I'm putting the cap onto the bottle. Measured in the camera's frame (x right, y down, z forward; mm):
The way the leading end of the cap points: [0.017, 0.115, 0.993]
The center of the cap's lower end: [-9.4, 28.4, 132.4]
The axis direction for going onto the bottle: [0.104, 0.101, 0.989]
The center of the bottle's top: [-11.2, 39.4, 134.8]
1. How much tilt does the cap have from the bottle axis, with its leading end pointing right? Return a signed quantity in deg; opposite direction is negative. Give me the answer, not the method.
-5
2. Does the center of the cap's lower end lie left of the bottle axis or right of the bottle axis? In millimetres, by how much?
Right, 2 mm
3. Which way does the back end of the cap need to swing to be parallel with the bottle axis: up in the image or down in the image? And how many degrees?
Down, 1 degree
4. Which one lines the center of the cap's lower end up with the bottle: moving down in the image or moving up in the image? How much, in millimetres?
Down, 11 mm
